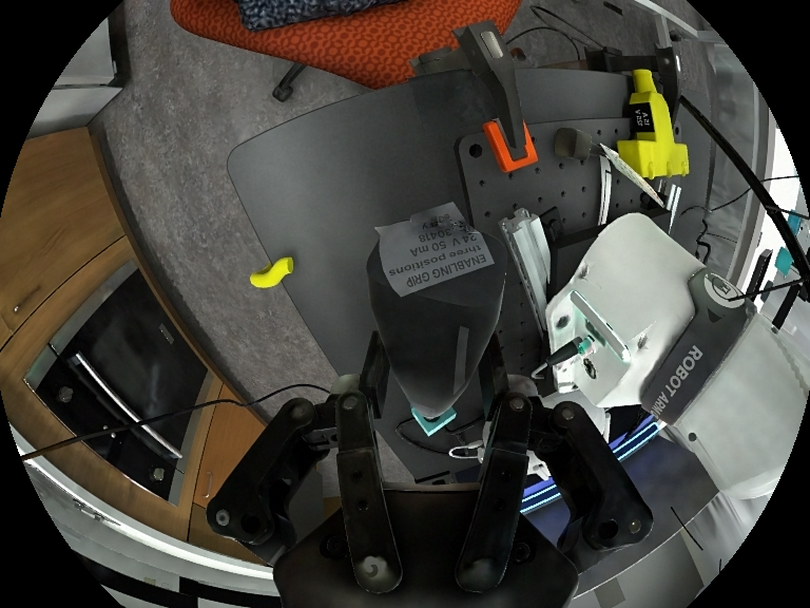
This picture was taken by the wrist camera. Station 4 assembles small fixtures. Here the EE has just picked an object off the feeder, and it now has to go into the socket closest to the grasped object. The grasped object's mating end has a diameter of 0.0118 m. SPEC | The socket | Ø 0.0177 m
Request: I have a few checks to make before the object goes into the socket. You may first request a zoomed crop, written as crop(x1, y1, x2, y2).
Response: crop(380, 370, 490, 480)
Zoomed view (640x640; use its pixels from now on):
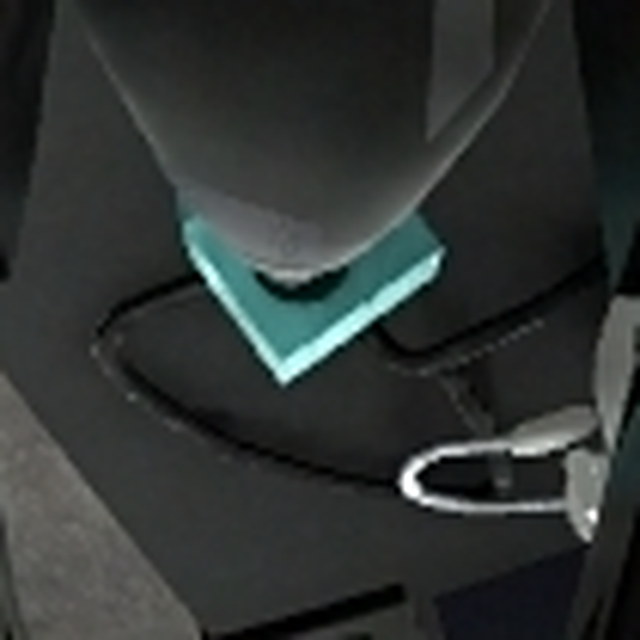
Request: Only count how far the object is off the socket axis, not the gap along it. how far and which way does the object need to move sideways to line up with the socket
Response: 1.8 mm right
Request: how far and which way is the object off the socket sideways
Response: 1.8 mm left
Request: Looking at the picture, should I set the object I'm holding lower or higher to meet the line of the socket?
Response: higher
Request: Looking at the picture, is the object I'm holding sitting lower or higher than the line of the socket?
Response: lower
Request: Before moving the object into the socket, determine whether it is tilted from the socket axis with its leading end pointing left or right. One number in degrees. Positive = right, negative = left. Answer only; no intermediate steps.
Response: -1
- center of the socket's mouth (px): x=300, y=254
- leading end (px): x=290, y=256
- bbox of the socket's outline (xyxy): [249, 204, 351, 304]
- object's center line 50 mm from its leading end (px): x=296, y=178
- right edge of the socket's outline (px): x=352, y=251
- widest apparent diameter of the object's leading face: 62 px
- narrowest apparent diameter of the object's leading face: 59 px
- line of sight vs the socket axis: 11°
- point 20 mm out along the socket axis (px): x=301, y=229
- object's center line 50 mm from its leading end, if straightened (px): x=290, y=186
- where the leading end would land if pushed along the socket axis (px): x=290, y=267
